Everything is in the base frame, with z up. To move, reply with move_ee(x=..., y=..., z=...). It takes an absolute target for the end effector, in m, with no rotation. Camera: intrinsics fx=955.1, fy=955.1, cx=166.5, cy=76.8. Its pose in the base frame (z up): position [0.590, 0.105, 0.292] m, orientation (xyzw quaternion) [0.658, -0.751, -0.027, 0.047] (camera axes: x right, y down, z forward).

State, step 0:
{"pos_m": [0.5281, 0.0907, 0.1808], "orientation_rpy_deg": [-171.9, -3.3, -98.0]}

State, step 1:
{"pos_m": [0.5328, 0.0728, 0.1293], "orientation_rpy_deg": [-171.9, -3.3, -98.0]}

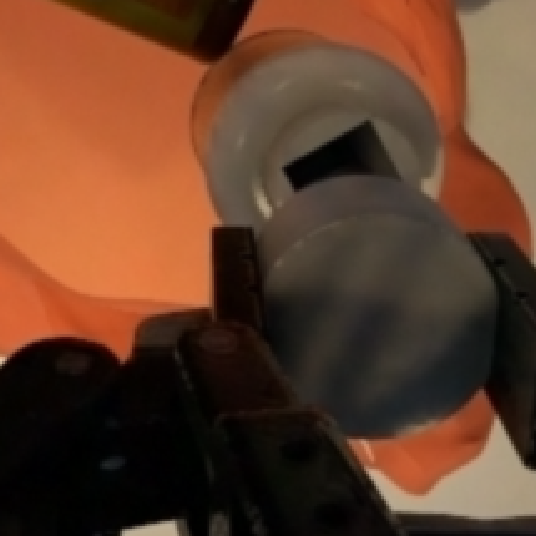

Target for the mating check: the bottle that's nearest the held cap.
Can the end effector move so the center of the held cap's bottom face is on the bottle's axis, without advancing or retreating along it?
move_ee(x=0.5406, y=0.0657, z=0.1293)
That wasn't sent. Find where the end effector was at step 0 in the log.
[0.5281, 0.0907, 0.1808]
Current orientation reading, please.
[-171.9, -3.3, -98.0]
